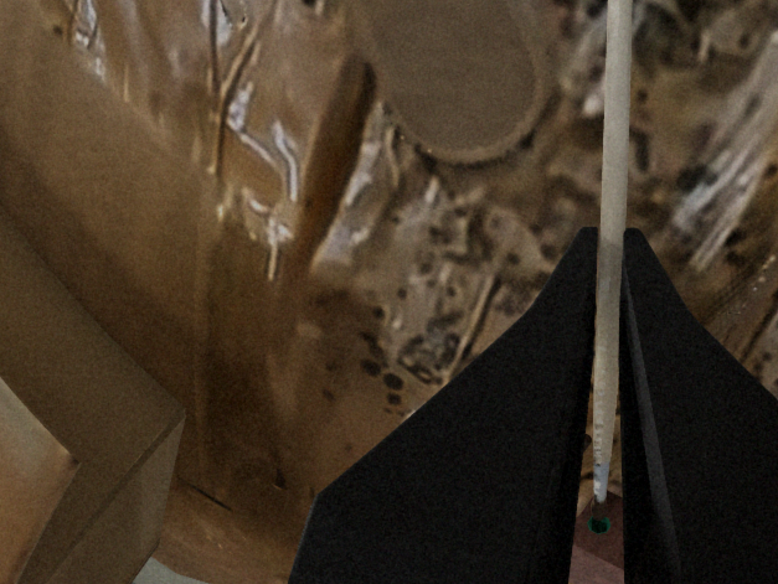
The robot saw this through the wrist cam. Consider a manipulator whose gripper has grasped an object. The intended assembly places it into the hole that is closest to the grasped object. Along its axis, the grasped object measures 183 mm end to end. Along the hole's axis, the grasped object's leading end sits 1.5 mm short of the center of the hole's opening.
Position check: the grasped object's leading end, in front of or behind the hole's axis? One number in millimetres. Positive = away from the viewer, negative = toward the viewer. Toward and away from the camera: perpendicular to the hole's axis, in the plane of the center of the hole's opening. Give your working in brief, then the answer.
Leading end at (598, 515), hole at (599, 524)
Gap along the axis ≈ 1.5 mm
Pushed straight in, it lands at (598, 517)
Its miss has a component of 7.0 px away from the viewer
Scale that way ≈ 2.48 px/mm
Offset = 7.0 / 2.48 = 2.8 mm
=> 2.8
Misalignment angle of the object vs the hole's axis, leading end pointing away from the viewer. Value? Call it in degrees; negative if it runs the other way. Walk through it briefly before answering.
If it were straight, the object would be seen about 25° from end-on
It's seen about 23° from end-on
Its rear end leans 25 - 23 = 2° toward the viewer, so its leading end points away from the viewer
=> 2
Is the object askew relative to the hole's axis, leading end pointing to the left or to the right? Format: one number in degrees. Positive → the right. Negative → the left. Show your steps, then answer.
Leading end at (598, 515)
50 mm back along its center line: (602, 449)
If it were straight, that would be at (605, 444)
The difference has a component of 2.8 px to the left
At about 3.62 px/mm, that's 2.8 / 3.62 = 0.8 mm
Its rear end leans asin(0.8 / 50) = 1° that way, so its leading end points to the right
=> 1
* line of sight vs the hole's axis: 24 degrees
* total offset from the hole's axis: 2.9 mm
